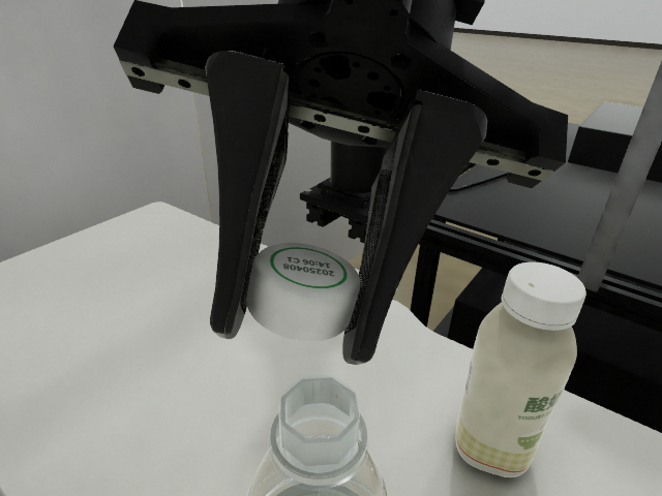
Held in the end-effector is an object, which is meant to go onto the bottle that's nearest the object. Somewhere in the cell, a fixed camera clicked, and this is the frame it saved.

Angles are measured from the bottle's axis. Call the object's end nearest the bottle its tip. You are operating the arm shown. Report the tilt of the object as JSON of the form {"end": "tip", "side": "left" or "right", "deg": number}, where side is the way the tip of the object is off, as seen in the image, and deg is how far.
{"end": "tip", "side": "left", "deg": 12.4}
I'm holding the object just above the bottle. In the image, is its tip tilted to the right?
No
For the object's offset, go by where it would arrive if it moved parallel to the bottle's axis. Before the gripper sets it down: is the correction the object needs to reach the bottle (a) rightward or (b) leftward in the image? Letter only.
a
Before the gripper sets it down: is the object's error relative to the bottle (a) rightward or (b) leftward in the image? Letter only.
b
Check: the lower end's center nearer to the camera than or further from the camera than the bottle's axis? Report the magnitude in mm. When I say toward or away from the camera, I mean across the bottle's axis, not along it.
further, 11.9 mm
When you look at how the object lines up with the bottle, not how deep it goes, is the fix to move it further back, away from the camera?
No
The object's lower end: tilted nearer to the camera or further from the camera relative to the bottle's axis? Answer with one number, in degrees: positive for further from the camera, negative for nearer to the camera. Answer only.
-4.7
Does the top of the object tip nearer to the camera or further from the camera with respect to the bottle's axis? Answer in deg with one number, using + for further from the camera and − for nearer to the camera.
+4.7
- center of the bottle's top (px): (319, 406)
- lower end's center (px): (298, 307)
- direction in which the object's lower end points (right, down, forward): [-0.23, 0.87, 0.43]
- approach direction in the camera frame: [-0.02, 0.85, 0.52]
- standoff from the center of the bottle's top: 29.5 mm
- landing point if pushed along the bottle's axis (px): (300, 376)
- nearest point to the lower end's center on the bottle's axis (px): (320, 335)
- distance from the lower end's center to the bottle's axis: 13.3 mm
